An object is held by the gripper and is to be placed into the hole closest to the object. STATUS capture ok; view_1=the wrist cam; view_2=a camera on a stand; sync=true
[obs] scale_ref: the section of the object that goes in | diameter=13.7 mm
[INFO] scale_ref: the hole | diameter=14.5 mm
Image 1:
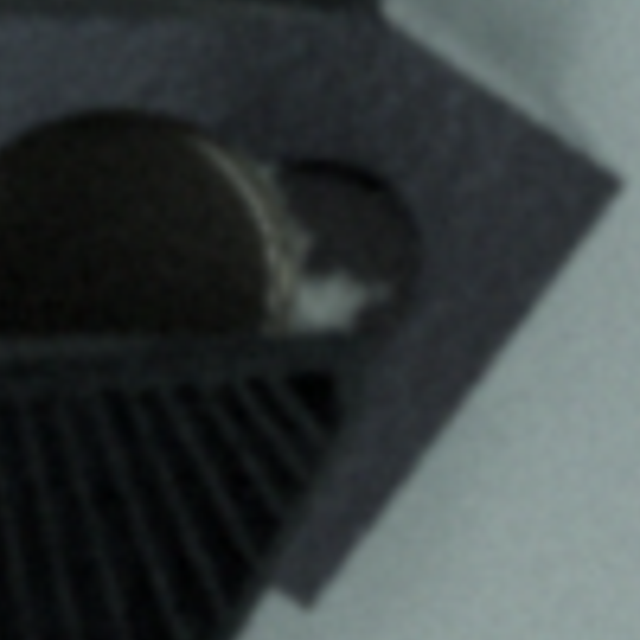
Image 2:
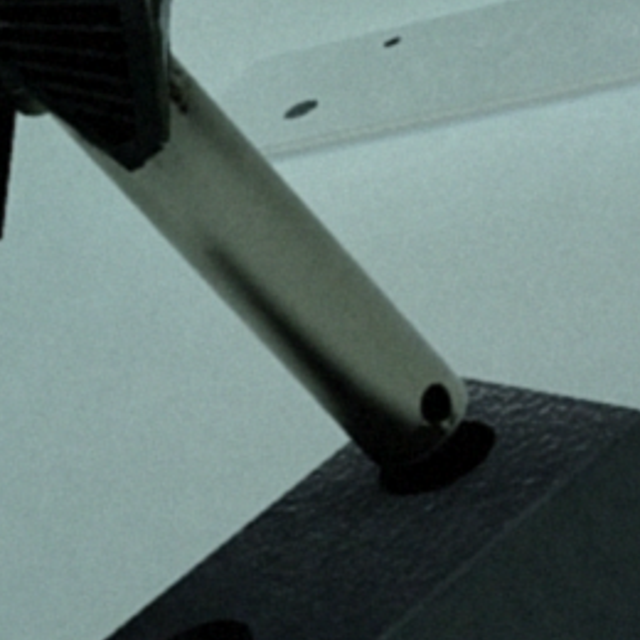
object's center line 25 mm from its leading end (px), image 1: (250, 276)
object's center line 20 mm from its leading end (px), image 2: (316, 309)
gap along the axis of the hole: 4.6 mm
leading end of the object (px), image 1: (319, 273)
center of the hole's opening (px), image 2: (436, 457)
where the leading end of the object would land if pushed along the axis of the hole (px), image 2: (436, 458)
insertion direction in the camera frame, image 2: [0.40, 0.86, 0.32]
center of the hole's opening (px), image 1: (316, 261)

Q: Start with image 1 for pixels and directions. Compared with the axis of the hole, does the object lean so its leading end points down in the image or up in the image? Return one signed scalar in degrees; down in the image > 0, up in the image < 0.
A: 11

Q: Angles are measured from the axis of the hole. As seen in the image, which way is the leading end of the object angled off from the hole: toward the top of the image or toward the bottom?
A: bottom
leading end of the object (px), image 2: (421, 425)
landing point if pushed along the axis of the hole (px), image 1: (315, 261)
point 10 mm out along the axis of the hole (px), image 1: (323, 288)
